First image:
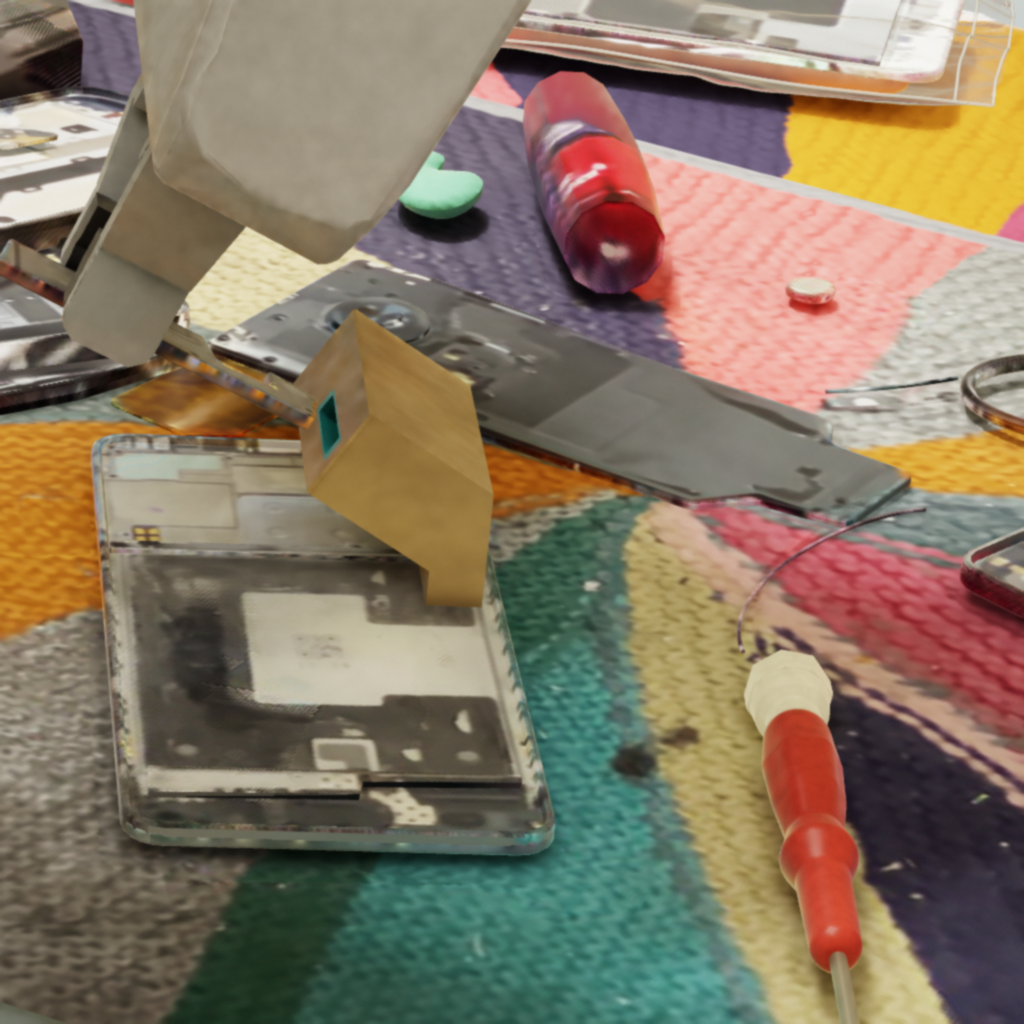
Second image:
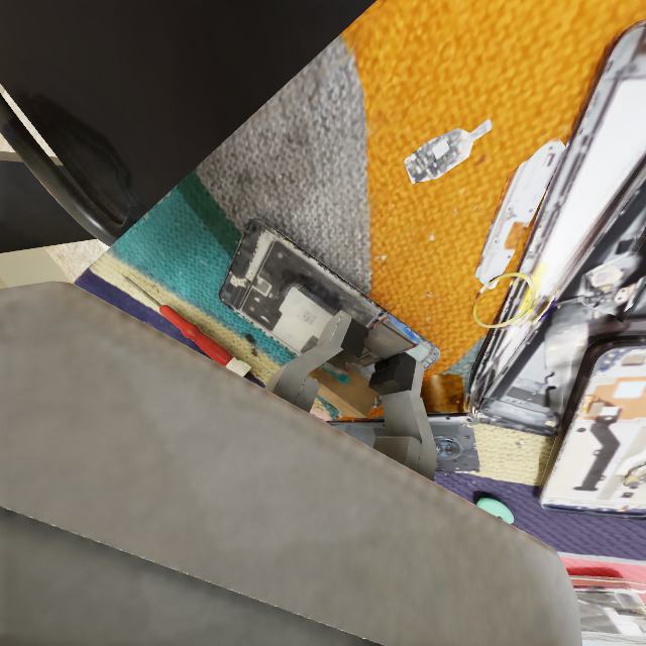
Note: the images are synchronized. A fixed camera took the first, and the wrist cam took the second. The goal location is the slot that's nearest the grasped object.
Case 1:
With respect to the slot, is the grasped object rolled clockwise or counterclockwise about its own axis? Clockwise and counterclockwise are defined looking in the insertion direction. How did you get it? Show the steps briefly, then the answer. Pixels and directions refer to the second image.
Across its leading end, its midline runs from (319, 361) to (338, 373)
Matched to the slot, that would run from (320, 360) to (338, 375)
So it's rolled about 7° counterclockwise
Answer: counterclockwise
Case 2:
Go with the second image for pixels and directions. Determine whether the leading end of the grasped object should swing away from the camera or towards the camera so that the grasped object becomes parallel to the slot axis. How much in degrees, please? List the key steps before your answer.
Leading end at (329, 367)
50 mm back along its center line: (380, 343)
If it were straight, that would be at (367, 349)
The difference has a component of 15.5 px away from the camera
At about 1.95 px/mm, that's 15.5 / 1.95 = 7.9 mm
Its back end leans asin(7.9 / 50) = 9° that way, so its leading end points towards the camera
Answer: away, 9 degrees
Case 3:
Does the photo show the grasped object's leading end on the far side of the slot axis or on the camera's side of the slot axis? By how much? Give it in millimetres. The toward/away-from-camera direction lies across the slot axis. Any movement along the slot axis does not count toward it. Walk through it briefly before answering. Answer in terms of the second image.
The second image: leading end at (329, 367), slot at (333, 371)
The first image: leading end at (316, 415), slot at (329, 424)
Let g be the gap along the axis, d the offset away from the second image's camera, and s the offset downward in the second image
s ≈ -2.9 mm
In the second image it looks -1.7 mm out along the axis: 0.37 g + 0.93 d + 0.02 s = -1.7
In the first image it looks 2.9 mm out along the axis: 0.95 g + 0.24 d + 0.19 s = 2.9
Solving: g = 4.5 mm, d = -3.6 mm
Answer: camera's side, 3.6 mm
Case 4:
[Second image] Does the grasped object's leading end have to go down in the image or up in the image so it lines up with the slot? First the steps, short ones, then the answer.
Leading end at (329, 367), slot at (333, 371)
Gap along the axis ≈ 4.5 mm
Pushed straight in, it lands at (326, 368)
Its miss has a component of 4.8 px up in the image
Scale that way ≈ 1.62 px/mm
Offset = 4.8 / 1.62 = 3.0 mm
Answer: down
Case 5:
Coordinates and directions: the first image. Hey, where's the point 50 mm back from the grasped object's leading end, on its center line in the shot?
(77, 293)
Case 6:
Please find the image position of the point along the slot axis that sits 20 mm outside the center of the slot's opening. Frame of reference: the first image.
(243, 368)
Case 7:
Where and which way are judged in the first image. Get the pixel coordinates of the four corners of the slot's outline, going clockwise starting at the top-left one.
(333, 394), (339, 437), (324, 454), (319, 411)
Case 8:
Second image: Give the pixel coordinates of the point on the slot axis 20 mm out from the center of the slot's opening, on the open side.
(346, 365)
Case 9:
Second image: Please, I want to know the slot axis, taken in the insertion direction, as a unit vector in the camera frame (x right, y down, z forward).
[-0.31, 0.32, 0.90]
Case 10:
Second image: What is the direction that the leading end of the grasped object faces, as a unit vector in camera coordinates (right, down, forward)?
[-0.44, 0.37, 0.82]
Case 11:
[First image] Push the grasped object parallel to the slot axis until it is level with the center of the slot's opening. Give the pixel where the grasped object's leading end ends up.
(335, 428)
